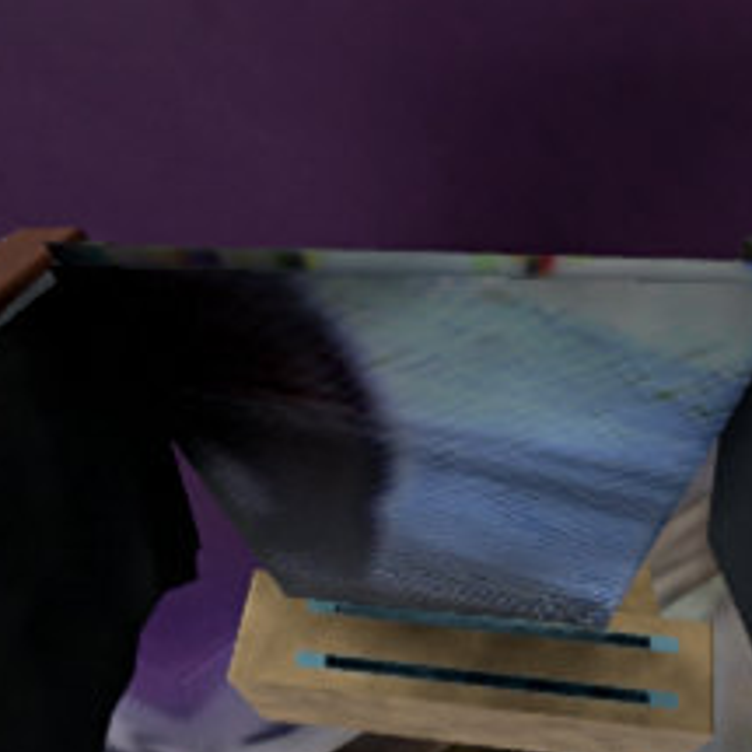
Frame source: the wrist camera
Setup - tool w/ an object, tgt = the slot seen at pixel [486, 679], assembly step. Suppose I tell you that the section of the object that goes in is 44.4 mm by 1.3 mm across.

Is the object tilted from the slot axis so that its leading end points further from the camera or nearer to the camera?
further

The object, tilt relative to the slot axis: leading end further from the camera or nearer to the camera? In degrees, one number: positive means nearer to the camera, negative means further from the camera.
-6

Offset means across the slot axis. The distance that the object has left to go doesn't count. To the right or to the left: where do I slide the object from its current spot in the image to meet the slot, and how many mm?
To the right, 5.5 mm

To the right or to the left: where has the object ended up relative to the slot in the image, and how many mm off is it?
To the left, 5.5 mm

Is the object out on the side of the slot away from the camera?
Yes

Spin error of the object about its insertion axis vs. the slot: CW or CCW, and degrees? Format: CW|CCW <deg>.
CCW 2

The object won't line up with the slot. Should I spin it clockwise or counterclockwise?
Spin it 2° clockwise.

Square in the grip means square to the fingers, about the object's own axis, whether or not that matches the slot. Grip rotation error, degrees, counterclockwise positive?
-7°

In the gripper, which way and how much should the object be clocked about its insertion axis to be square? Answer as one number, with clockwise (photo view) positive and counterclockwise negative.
-7°

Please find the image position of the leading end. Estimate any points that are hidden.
[446, 610]

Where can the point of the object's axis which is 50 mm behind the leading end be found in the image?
[440, 491]

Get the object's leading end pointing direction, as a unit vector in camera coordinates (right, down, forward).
[-0.05, 0.41, 0.91]

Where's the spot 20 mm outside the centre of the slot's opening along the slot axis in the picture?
[489, 638]

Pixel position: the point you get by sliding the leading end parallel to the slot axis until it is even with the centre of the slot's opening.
[447, 617]

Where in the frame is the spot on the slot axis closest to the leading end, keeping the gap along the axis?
[486, 673]
